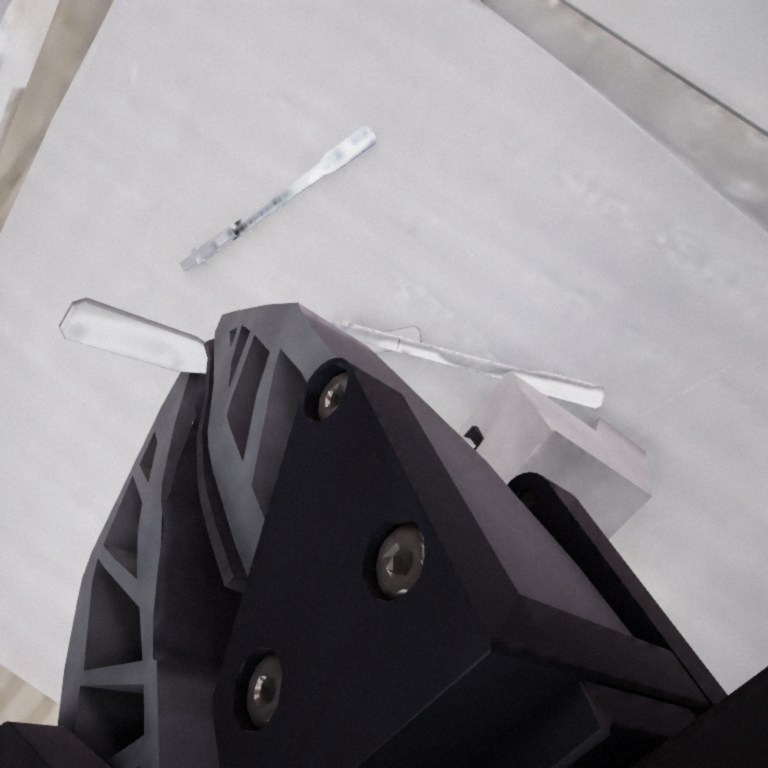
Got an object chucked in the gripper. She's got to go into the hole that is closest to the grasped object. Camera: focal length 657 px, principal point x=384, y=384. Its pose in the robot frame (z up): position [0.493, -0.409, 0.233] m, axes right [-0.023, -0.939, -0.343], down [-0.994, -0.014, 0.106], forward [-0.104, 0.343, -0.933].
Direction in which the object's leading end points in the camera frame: [0.68, 0.26, 0.69]
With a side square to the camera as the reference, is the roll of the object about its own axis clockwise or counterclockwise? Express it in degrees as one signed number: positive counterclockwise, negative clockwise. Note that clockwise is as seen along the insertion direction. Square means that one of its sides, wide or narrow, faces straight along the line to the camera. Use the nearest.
-30
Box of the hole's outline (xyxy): [449, 427, 482, 470]
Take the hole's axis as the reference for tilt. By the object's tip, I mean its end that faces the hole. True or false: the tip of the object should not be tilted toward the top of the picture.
True
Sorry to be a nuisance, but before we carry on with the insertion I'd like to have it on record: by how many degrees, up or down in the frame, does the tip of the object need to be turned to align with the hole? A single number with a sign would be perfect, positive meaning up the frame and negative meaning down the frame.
-9°
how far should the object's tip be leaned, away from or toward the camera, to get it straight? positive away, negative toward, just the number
-22°
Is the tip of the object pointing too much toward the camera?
No
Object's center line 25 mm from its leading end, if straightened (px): x=394, y=401
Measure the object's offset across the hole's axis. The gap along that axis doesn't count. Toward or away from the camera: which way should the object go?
Away from the camera
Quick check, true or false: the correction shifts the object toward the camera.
False
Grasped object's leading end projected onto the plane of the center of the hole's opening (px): x=476, y=452
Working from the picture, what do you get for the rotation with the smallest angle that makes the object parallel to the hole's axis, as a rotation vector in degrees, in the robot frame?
[-17, 16, -1]
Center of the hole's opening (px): x=464, y=448
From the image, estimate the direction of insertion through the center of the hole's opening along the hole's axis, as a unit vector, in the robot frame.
[-0.55, -0.62, -0.56]
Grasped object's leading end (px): x=468, y=447
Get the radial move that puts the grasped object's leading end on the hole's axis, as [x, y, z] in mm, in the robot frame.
[-0.1, 4.4, -4.8]
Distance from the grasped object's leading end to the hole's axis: 6.5 mm
